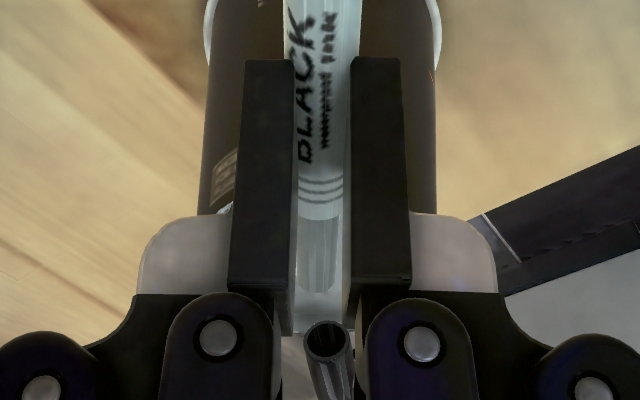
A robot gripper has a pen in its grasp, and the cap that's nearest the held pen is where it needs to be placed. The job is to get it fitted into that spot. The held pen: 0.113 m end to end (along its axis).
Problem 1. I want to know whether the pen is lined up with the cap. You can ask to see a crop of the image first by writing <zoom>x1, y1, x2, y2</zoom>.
<zoom>200, 120, 480, 400</zoom>
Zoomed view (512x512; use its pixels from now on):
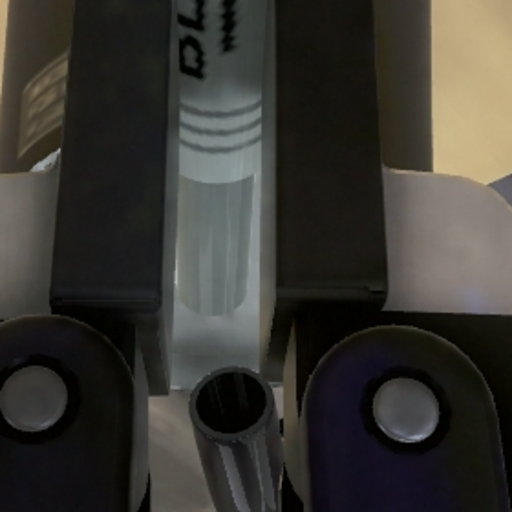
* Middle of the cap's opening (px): (231,401)
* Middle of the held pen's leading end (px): (212,285)
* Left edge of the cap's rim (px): (196,409)
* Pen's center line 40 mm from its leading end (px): (217,47)
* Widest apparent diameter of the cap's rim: 71 px
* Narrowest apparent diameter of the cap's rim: 61 px
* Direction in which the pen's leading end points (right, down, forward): [-0.02, 0.68, 0.74]
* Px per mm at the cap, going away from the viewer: 5.9
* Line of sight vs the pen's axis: 35 degrees
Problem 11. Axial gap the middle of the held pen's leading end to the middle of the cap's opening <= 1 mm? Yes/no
No
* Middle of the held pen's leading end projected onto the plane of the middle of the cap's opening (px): (240,418)
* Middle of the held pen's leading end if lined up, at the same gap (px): (202,268)
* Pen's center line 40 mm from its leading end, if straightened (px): (158,34)
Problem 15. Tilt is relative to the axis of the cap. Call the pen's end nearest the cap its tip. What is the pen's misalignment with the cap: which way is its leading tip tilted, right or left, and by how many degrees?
Left, 8 degrees
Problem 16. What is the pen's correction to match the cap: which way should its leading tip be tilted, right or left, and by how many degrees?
Right, 8 degrees
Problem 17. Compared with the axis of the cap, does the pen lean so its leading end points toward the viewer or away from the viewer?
Away
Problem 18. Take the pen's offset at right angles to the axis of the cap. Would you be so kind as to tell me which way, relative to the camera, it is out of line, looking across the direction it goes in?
Toward the camera
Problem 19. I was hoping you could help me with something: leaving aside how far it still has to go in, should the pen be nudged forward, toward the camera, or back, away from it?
back
